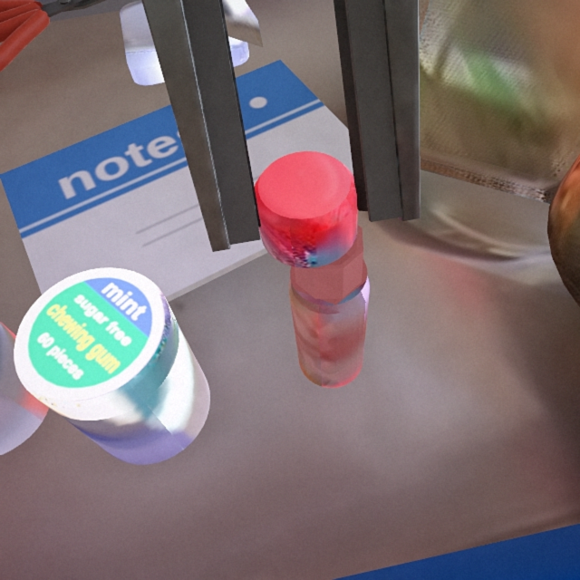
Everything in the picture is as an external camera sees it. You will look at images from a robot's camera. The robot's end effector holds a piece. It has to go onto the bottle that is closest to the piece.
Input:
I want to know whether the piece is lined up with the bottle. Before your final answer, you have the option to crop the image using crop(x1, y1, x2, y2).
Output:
crop(190, 160, 360, 330)
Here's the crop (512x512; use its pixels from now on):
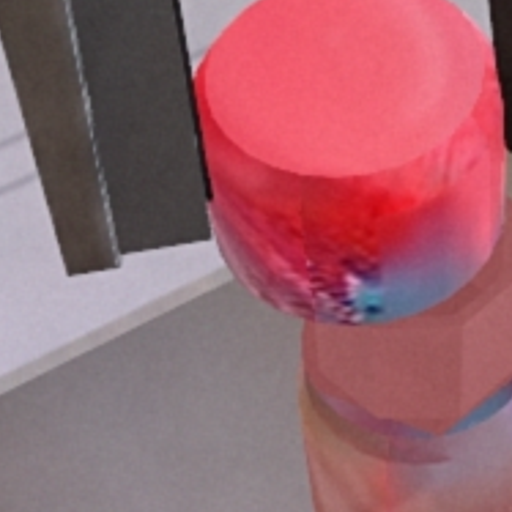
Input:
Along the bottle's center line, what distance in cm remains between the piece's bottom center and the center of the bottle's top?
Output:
0.88 cm
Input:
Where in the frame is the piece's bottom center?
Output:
(357, 208)
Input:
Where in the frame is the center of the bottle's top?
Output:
(414, 241)
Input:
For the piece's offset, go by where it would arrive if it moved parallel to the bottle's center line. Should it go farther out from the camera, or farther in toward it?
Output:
Farther out from the camera, 2.4 mm.
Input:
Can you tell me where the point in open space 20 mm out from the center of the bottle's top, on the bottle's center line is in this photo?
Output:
(411, 109)
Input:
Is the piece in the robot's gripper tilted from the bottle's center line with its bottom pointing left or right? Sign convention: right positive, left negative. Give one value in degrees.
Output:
+1
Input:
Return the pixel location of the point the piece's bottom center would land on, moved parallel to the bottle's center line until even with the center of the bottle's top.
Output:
(361, 262)
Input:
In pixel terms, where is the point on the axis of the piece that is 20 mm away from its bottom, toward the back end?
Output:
(343, 65)
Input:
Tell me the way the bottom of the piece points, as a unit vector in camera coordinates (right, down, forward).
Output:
[0.09, 0.54, 0.83]
